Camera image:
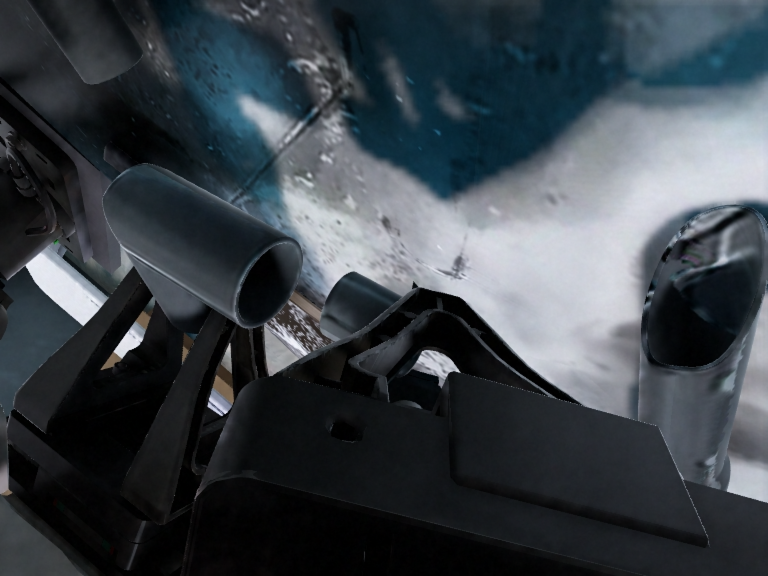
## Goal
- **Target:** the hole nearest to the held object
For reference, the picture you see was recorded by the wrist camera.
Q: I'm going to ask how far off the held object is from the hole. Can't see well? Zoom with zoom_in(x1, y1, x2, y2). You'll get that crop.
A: zoom_in(150, 190, 370, 410)
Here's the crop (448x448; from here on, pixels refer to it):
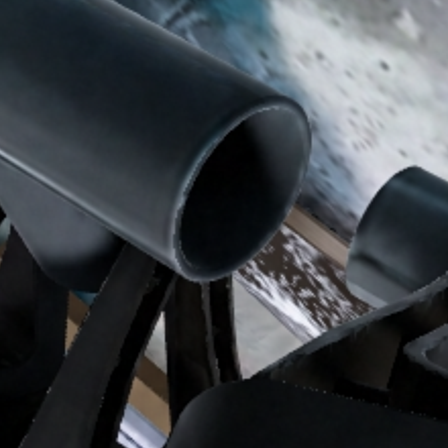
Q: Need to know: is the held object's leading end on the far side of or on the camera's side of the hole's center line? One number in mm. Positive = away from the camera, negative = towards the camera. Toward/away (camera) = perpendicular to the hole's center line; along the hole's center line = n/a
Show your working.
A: Leading end at (384, 229), hole at (246, 191)
Gap along the axis ≈ 18.1 mm
Pushed straight in, it lands at (279, 169)
Its miss has a component of 17.4 px away from the camera
Scale that way ≈ 3.68 px/mm
Offset = 17.4 / 3.68 = 4.7 mm
Final answer: 4.7
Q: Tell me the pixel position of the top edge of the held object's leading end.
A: (419, 166)
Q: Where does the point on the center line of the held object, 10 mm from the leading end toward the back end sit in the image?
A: (446, 263)
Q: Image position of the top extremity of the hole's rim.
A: (292, 113)
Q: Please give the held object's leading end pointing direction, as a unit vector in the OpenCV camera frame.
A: [-0.83, -0.44, 0.35]
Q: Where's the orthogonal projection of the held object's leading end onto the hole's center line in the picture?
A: (352, 254)
